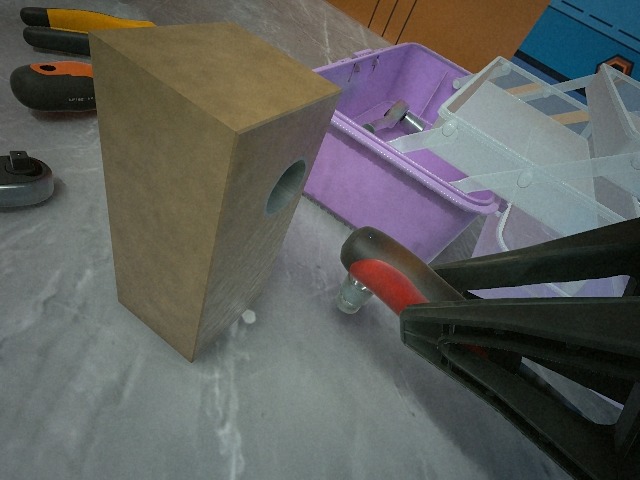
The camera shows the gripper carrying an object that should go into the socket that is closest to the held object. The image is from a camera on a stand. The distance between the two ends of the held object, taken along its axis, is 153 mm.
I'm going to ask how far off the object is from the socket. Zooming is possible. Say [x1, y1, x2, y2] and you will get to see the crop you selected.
[190, 100, 510, 420]
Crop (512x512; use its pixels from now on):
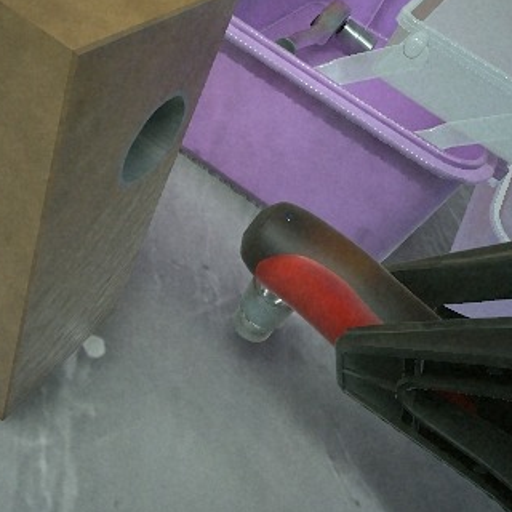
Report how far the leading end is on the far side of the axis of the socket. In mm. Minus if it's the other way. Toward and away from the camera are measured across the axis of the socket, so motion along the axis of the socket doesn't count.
1.5
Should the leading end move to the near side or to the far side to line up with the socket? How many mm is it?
Near side, 1.5 mm
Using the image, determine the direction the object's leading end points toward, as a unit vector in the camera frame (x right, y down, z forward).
[-0.76, -0.64, 0.11]
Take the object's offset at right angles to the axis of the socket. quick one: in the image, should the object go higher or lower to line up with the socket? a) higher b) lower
a
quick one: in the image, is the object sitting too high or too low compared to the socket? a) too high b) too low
b
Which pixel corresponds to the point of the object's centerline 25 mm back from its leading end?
(342, 293)
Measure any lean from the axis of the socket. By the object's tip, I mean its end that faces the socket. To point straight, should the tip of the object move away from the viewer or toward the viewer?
away
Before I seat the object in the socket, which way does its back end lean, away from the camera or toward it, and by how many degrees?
Away from the camera, by 2.6 degrees.
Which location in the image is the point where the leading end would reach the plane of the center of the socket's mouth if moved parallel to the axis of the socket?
(152, 148)
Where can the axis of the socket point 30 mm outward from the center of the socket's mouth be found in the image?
(262, 215)
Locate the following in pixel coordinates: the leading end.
(253, 220)
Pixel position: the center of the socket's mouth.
(155, 140)
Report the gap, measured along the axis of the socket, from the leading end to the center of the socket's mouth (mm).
28.9 mm
